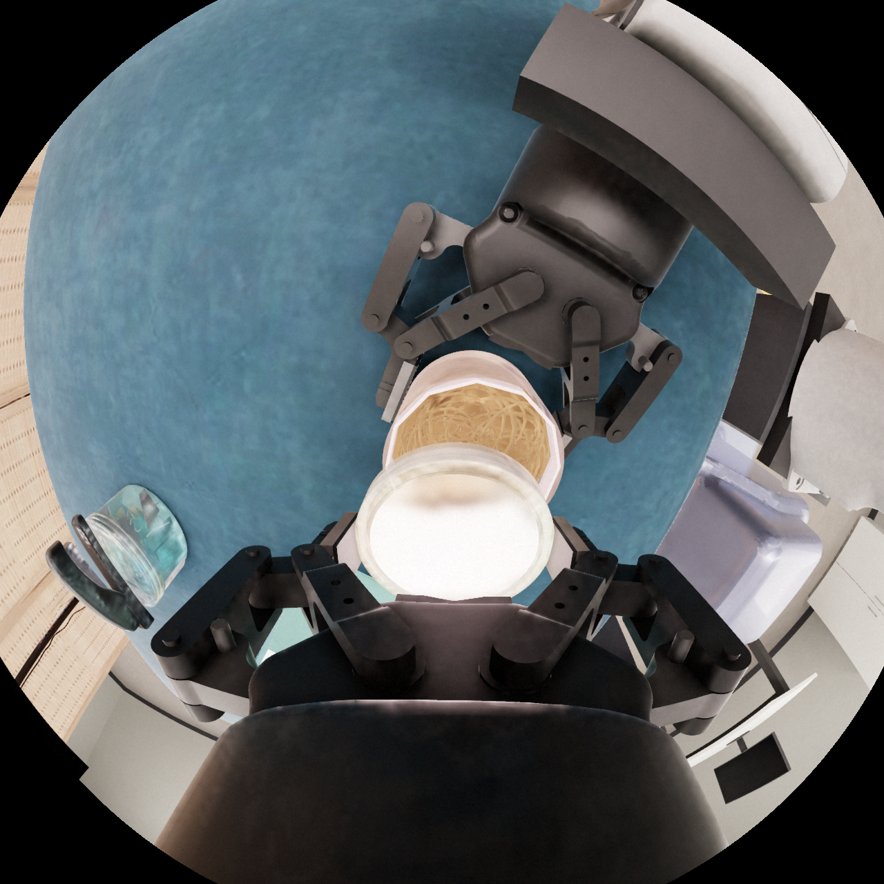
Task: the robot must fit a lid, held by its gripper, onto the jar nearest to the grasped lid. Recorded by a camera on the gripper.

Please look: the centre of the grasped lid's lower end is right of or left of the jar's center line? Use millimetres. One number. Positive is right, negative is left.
-9
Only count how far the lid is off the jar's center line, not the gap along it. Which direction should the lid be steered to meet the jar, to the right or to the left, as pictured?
It should be steered to the right.
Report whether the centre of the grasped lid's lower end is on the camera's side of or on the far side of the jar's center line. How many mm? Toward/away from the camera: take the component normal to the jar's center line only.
Far side, 26 mm
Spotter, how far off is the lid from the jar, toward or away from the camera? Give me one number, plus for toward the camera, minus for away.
-26 mm
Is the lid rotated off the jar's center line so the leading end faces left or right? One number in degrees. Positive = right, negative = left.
2
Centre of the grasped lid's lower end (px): [454, 527]
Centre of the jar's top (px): [471, 468]
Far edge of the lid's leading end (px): [460, 589]
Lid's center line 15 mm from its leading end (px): [454, 550]
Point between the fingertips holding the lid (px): [454, 532]
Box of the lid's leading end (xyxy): [362, 442, 547, 589]
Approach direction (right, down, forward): [0.01, -0.40, 0.92]
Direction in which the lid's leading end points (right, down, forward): [0.04, -0.40, 0.92]
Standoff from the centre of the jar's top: 6 mm
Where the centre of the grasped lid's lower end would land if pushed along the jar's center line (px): [454, 519]
